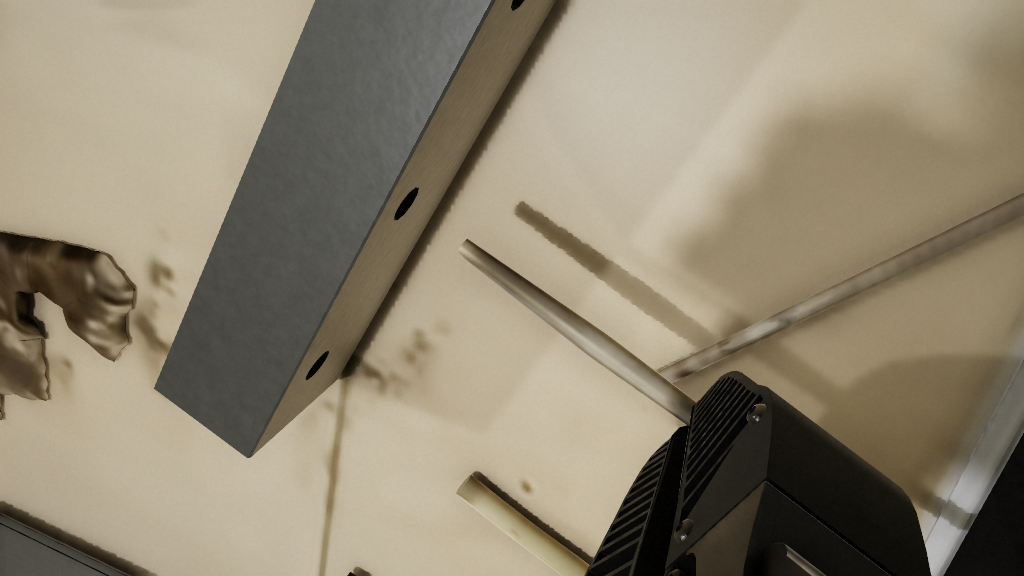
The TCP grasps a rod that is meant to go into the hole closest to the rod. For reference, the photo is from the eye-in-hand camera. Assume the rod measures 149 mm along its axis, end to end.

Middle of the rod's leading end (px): [462, 245]
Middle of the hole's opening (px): [406, 204]
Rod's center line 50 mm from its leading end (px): [647, 381]
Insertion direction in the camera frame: [-0.81, -0.58, 0.05]
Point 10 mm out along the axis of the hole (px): [443, 230]
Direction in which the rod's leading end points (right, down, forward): [-0.81, -0.59, 0.06]
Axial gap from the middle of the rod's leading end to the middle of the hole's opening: 15 mm
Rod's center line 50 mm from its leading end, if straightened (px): [648, 378]
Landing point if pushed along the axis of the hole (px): [407, 206]
